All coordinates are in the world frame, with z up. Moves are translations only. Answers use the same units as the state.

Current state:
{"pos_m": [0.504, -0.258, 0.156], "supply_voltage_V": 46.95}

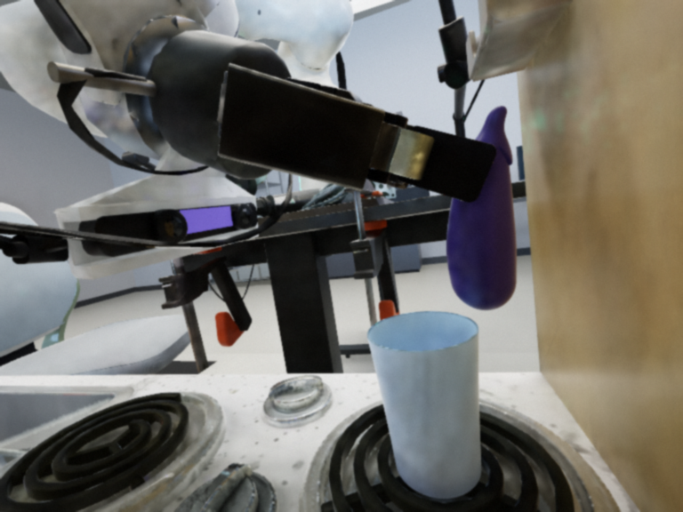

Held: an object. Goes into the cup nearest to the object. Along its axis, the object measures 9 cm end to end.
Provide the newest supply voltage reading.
46.95 V

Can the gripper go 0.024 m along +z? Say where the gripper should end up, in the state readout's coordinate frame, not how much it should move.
[0.504, -0.258, 0.180]
